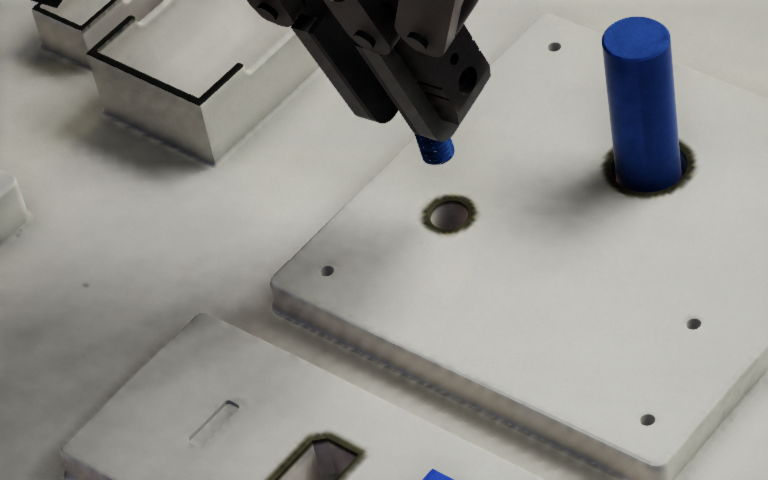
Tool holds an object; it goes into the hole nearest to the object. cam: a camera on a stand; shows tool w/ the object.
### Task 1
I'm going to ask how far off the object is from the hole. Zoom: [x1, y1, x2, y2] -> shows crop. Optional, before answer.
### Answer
[400, 130, 520, 250]
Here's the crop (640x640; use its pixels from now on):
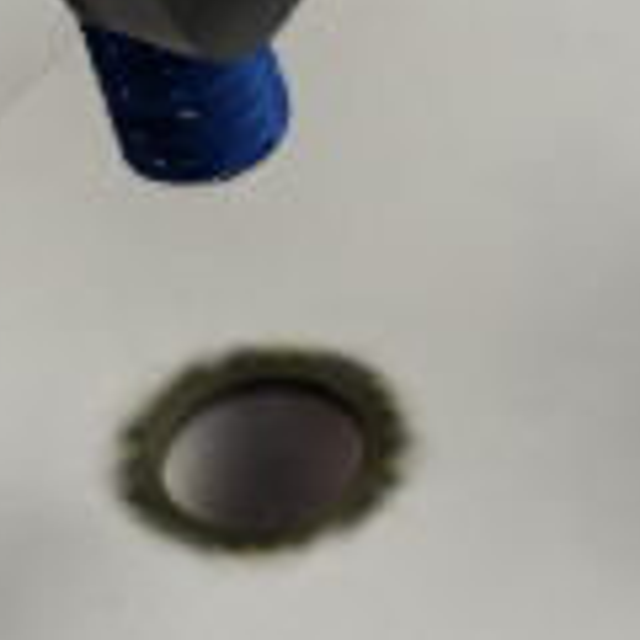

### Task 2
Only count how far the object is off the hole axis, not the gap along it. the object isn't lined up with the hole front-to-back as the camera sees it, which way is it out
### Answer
back, away from the camera

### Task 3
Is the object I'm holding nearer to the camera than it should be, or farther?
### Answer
It's farther than it should be.

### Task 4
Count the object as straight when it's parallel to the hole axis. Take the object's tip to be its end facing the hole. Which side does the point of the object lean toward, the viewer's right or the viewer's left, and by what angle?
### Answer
The viewer's right, 6°

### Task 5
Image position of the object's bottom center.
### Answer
[207, 131]

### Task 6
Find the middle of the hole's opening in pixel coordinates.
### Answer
[261, 450]

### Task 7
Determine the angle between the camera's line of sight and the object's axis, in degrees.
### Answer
48°

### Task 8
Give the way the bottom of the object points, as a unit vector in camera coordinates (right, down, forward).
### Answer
[0.23, 0.69, 0.68]

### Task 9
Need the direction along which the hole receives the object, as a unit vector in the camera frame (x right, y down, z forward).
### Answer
[0.13, 0.71, 0.69]

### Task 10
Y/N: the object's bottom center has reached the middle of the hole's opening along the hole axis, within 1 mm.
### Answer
no

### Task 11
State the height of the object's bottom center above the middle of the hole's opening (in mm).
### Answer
18 mm

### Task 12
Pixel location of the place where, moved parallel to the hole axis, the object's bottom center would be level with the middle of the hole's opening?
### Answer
[256, 424]

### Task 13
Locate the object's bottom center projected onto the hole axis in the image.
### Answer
[212, 158]
